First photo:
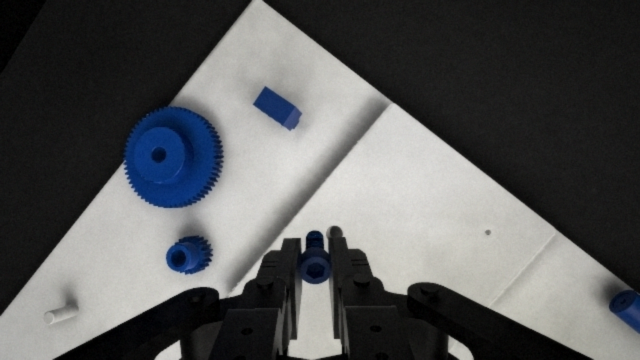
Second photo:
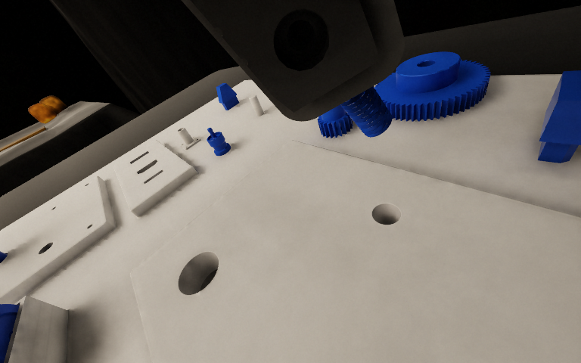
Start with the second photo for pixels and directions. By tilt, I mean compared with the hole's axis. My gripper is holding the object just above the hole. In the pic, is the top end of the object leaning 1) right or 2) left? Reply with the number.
2
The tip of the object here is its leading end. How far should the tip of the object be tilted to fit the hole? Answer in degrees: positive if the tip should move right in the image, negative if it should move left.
-20°
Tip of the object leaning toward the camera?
No
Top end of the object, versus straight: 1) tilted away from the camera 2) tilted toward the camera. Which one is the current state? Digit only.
2
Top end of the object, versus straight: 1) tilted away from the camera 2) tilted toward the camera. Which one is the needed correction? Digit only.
1
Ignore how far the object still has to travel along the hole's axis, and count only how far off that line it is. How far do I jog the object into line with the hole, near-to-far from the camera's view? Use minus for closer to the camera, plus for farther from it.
-4.3 mm
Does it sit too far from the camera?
Yes.
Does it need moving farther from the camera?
No.
